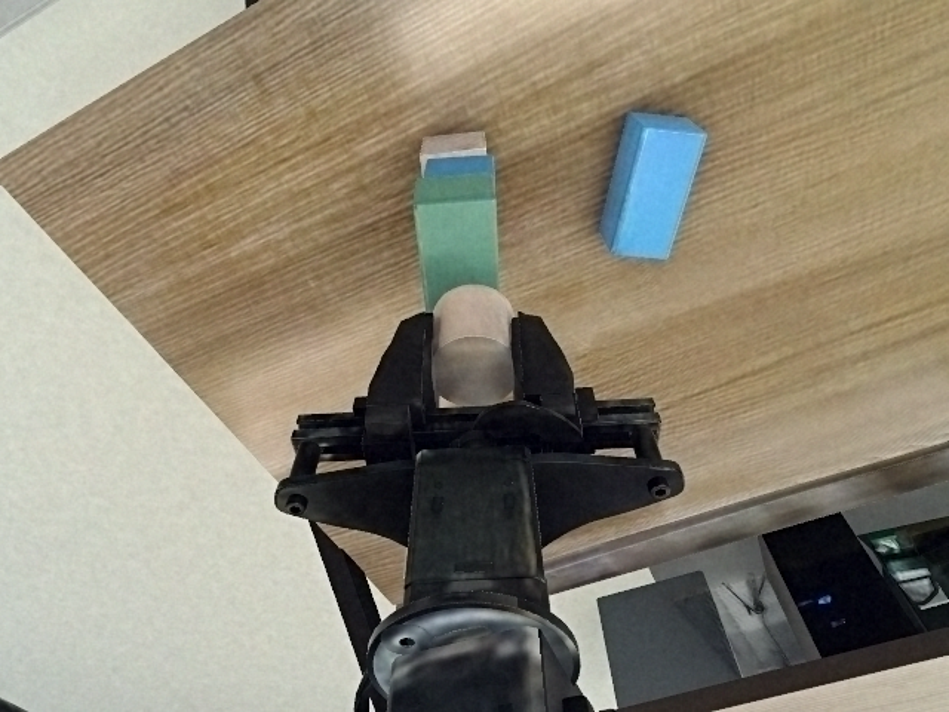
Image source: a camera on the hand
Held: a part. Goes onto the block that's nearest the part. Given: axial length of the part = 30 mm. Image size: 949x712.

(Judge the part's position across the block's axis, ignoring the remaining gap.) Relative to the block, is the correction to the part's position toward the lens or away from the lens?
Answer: Toward the lens

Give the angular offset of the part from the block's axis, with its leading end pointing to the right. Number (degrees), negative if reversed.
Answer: 0

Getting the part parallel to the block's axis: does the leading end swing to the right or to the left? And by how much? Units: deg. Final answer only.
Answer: 0 deg

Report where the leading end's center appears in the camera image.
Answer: (473, 319)

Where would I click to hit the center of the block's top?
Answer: (460, 278)

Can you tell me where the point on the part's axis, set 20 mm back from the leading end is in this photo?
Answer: (473, 353)

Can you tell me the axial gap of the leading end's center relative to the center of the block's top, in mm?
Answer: 27.9

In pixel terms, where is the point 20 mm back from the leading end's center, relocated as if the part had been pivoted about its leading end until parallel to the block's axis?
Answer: (473, 351)

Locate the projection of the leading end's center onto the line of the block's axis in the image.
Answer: (459, 315)

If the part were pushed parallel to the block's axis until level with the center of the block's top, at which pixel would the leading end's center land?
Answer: (472, 281)
